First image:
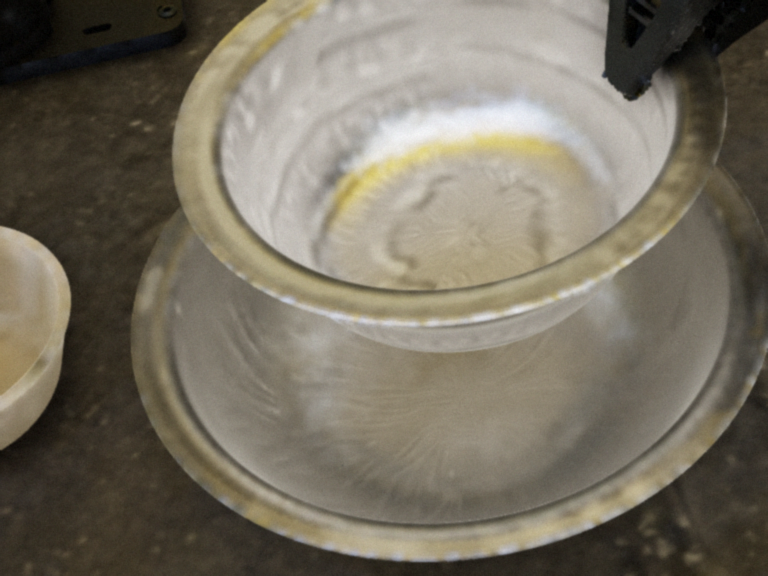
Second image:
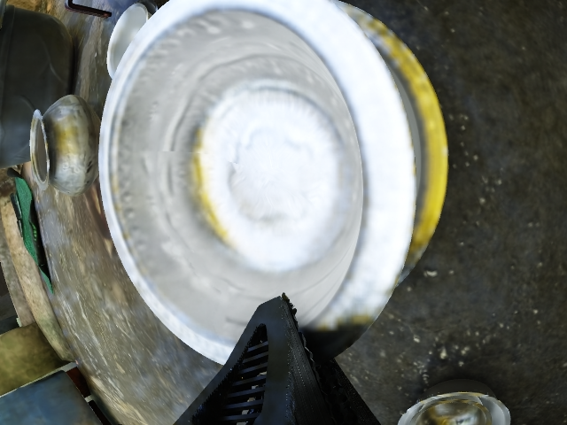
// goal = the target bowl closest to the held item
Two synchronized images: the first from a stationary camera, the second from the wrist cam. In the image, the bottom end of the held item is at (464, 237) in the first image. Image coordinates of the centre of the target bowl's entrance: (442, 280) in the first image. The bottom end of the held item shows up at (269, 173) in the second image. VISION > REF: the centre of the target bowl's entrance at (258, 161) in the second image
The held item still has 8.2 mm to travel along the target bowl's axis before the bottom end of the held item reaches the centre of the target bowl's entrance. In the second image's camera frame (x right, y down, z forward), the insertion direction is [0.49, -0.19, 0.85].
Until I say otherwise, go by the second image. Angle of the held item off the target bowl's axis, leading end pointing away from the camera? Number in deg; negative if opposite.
-1.4

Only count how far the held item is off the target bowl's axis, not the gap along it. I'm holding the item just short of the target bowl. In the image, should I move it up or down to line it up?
up

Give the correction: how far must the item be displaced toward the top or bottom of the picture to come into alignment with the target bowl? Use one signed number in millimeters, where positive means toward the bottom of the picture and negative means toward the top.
-7.6 mm

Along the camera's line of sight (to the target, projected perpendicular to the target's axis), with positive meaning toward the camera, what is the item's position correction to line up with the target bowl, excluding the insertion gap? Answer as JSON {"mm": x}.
{"mm": -12.9}

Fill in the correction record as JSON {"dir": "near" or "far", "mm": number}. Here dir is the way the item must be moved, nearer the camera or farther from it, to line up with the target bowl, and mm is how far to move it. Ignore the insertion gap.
{"dir": "far", "mm": 12.9}
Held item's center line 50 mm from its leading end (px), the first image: (448, 135)
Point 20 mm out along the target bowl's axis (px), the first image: (435, 241)
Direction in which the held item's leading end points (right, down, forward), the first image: [0.15, 0.64, 0.76]
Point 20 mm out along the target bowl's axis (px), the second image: (238, 163)
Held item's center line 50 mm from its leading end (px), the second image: (206, 181)
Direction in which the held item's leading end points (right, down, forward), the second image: [0.51, -0.18, 0.84]
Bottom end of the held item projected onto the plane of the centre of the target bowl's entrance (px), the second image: (276, 172)
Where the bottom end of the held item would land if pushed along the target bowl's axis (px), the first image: (466, 253)

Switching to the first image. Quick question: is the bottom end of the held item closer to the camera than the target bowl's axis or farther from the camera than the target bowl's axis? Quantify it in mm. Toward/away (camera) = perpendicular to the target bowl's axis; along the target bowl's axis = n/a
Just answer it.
Farther, 11.2 mm

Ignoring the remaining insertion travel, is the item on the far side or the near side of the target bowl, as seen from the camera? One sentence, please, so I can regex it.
It is on the far side.
